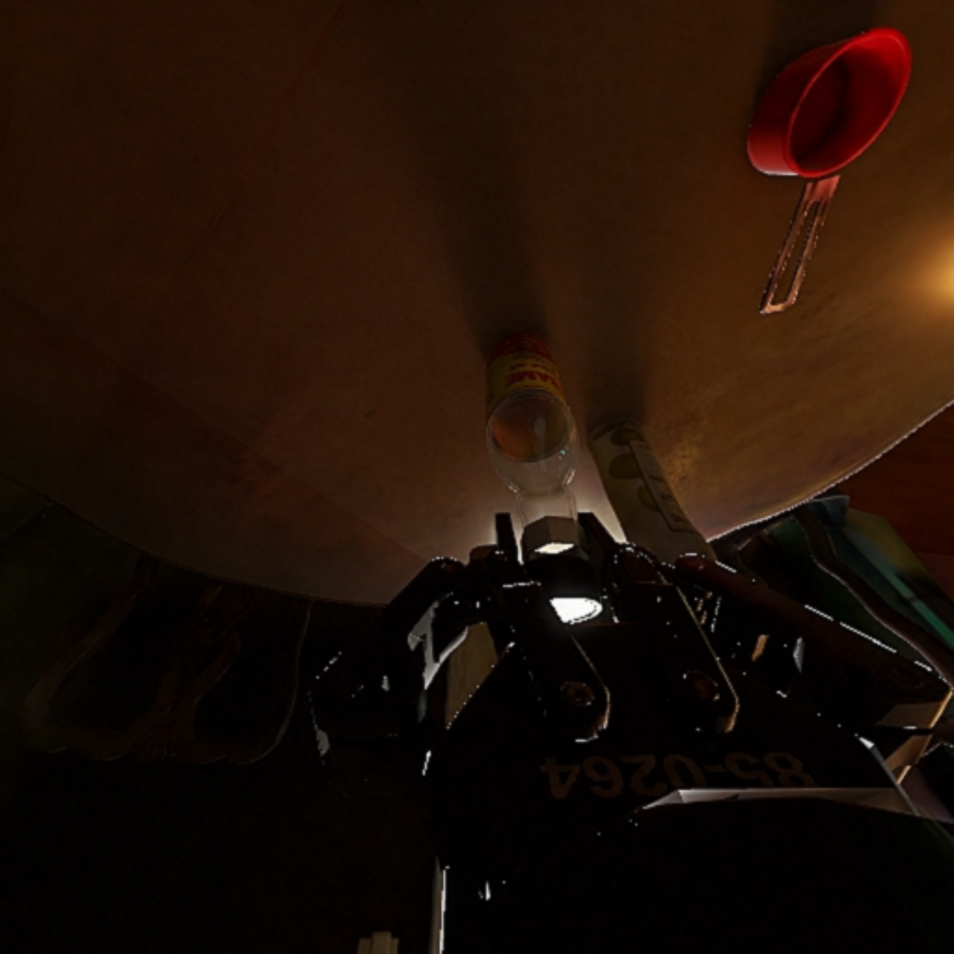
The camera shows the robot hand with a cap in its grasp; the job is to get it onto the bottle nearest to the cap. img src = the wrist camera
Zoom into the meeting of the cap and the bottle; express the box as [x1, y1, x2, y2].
[450, 470, 640, 660]
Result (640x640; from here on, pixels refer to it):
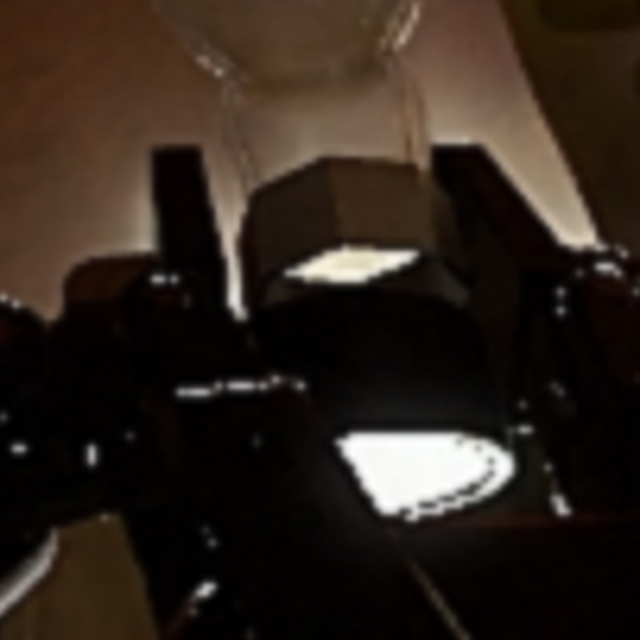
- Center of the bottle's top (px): (360, 309)
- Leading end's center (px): (338, 347)
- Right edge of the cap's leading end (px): (483, 328)
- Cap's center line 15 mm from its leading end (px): (359, 466)
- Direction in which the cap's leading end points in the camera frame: [-0.03, -0.78, 0.63]
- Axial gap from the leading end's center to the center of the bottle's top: 4.8 mm
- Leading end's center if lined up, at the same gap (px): (366, 341)
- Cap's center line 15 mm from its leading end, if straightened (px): (356, 459)
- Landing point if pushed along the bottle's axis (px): (332, 314)
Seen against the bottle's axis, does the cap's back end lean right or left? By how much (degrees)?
0°
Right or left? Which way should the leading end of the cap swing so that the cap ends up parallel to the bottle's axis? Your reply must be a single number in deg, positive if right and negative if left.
0
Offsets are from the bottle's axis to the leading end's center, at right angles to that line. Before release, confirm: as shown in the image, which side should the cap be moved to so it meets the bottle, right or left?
Right
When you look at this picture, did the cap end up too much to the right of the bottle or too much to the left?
left
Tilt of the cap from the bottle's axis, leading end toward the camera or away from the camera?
Toward
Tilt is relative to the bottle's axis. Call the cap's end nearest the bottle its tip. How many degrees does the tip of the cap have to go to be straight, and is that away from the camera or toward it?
9°, away from the camera
